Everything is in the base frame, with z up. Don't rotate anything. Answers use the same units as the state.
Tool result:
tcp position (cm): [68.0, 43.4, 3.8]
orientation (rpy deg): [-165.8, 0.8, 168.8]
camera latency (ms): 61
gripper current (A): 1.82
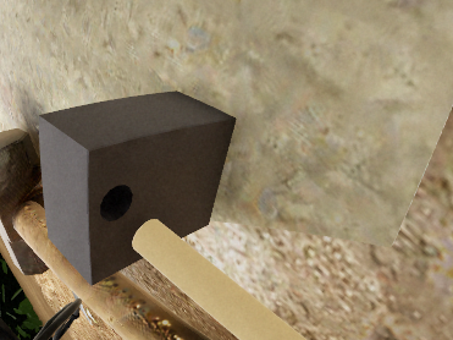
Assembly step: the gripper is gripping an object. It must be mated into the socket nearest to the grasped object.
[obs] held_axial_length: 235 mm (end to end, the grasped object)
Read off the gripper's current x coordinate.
68.0 cm
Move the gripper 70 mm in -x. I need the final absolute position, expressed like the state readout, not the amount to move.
[61.0, 43.4, 3.8]
